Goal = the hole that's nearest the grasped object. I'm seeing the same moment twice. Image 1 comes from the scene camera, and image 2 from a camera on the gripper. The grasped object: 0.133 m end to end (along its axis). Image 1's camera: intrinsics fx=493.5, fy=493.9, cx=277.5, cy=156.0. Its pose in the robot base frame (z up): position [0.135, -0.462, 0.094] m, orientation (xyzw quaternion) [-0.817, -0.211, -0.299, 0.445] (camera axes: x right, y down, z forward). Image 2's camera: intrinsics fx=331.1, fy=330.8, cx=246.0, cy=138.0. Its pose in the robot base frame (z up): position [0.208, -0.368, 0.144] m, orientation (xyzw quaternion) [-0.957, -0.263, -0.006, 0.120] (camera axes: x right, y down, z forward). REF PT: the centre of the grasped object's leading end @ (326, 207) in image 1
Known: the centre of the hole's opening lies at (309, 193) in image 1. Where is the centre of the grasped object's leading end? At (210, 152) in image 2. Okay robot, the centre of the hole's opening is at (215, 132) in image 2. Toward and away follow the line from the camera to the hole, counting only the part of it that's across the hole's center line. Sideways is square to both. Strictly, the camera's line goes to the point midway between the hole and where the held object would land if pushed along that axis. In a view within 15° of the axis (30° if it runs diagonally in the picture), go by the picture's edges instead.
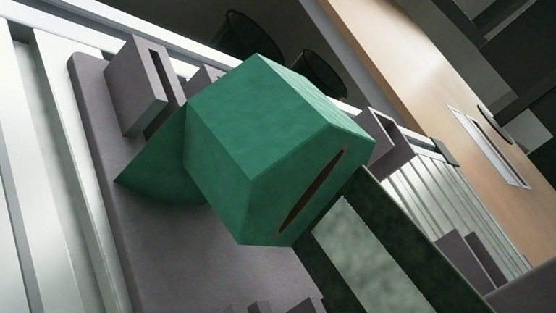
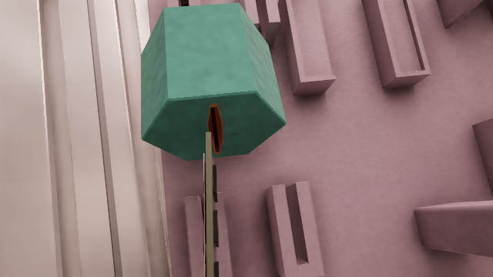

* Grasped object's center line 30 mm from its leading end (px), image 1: (392, 294)
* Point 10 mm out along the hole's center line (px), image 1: (330, 216)
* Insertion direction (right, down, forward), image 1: [-0.54, -0.61, 0.58]
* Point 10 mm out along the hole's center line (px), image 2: (218, 158)
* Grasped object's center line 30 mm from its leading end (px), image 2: (212, 247)
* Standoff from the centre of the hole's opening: 8.5 mm
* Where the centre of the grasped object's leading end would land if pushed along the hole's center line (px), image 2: (208, 130)
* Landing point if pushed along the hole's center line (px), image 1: (308, 187)

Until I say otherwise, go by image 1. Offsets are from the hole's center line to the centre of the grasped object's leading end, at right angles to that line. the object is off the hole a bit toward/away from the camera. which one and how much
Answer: toward, 2.9 mm

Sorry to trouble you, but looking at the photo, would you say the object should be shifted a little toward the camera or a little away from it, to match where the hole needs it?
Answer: away

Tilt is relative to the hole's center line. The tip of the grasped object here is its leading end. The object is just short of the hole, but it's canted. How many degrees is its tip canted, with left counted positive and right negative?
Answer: -4°

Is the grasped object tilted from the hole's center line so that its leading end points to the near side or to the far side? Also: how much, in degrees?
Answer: Far side, 4°

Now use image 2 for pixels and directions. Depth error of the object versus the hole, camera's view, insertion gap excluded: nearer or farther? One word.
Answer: nearer

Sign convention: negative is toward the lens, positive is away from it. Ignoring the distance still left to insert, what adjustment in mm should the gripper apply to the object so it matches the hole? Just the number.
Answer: 1.9
